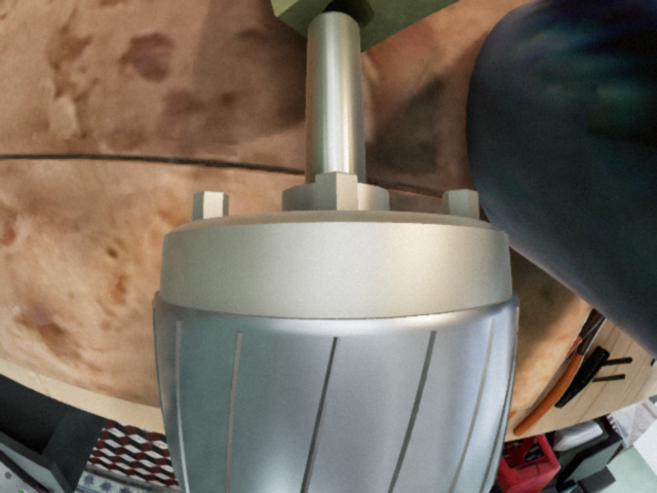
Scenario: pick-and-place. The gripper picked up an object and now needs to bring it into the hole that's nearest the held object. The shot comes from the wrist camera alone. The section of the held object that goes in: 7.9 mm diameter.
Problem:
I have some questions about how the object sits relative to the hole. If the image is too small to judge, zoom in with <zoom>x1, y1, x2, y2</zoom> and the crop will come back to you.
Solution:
<zoom>230, 0, 480, 250</zoom>
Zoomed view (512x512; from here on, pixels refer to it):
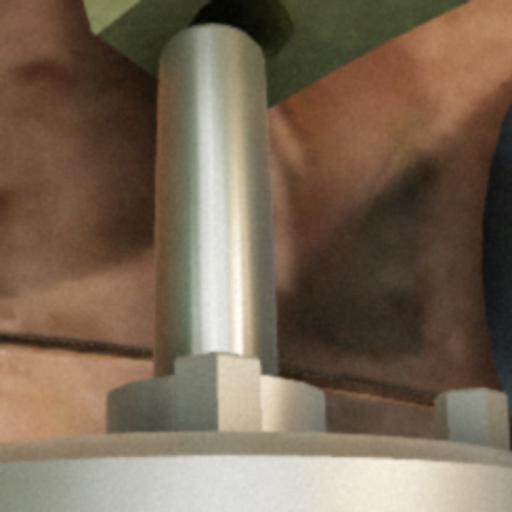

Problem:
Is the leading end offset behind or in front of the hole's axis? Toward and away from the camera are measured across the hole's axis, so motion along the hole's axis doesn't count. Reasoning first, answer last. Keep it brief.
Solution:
Leading end at (211, 51), hole at (241, 32)
Gap along the axis ≈ 2.6 mm
Pushed straight in, it lands at (203, 33)
Its miss has a component of 13.8 px toward the viewer
Scale that way ≈ 8.88 px/mm
Offset = 13.8 / 8.88 = 1.6 mm
Answer: in front

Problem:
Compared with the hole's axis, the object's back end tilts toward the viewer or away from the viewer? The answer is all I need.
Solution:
away

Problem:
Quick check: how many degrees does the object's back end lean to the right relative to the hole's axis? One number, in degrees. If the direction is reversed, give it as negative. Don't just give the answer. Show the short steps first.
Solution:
Leading end at (211, 51)
30 mm back along its center line: (215, 430)
If it were straight, that would be at (346, 397)
The difference has a component of 138.9 px to the left
At about 16.44 px/mm, that's 138.9 / 16.44 = 8.4 mm
Its back end leans asin(8.4 / 30) = 16° that way, so its leading end points to the right
Answer: -16
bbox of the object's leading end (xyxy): [159, 17, 263, 81]
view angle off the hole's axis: 42°
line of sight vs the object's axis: 49°
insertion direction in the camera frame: [-0.25, -0.95, 0.19]
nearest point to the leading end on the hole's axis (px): (250, 50)
